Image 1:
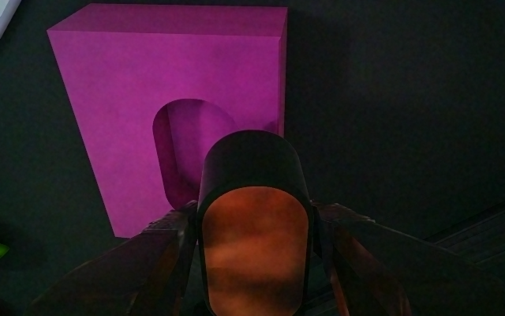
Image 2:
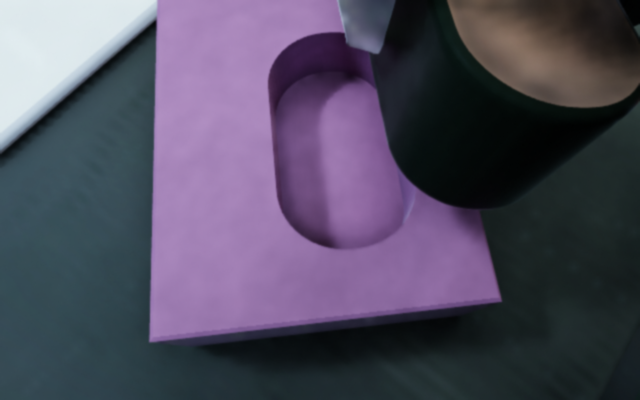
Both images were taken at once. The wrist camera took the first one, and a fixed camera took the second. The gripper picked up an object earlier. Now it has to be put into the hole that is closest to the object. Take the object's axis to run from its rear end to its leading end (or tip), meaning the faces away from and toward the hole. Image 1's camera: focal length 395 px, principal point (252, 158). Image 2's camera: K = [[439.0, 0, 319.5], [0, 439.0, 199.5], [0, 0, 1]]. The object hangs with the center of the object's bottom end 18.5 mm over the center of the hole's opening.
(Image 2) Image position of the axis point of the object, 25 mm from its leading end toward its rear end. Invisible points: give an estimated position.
(494, 2)
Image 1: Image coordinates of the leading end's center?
(252, 203)
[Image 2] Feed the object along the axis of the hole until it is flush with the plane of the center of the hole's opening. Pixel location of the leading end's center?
(428, 124)
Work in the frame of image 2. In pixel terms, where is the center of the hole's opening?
(338, 130)
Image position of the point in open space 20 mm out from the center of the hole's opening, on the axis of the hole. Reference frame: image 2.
(339, 90)
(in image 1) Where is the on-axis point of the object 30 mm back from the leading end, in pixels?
(255, 258)
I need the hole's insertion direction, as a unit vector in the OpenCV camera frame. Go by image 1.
[0.14, -0.59, 0.79]
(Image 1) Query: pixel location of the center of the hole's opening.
(200, 168)
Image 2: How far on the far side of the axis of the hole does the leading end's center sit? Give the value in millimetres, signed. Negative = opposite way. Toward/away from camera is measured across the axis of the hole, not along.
8.0
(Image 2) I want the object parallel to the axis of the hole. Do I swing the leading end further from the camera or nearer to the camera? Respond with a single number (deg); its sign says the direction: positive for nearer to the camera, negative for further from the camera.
-9
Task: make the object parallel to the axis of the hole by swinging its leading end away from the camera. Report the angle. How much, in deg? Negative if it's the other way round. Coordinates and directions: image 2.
9
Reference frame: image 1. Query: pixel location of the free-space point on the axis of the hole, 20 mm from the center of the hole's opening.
(188, 198)
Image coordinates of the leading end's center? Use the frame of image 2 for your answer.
(444, 87)
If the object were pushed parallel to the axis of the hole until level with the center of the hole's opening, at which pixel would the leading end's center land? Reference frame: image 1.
(257, 174)
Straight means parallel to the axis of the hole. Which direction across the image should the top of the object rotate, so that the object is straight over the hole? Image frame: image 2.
Left
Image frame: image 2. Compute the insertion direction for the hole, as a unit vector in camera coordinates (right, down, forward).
[0.02, 0.34, 0.94]
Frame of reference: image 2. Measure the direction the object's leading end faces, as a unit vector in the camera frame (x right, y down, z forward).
[-0.15, 0.44, 0.89]
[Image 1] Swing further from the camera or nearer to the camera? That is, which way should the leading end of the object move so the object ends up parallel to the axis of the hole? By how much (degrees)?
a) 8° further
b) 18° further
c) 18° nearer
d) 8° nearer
d
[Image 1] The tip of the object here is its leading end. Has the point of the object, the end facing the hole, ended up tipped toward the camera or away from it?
Away from it
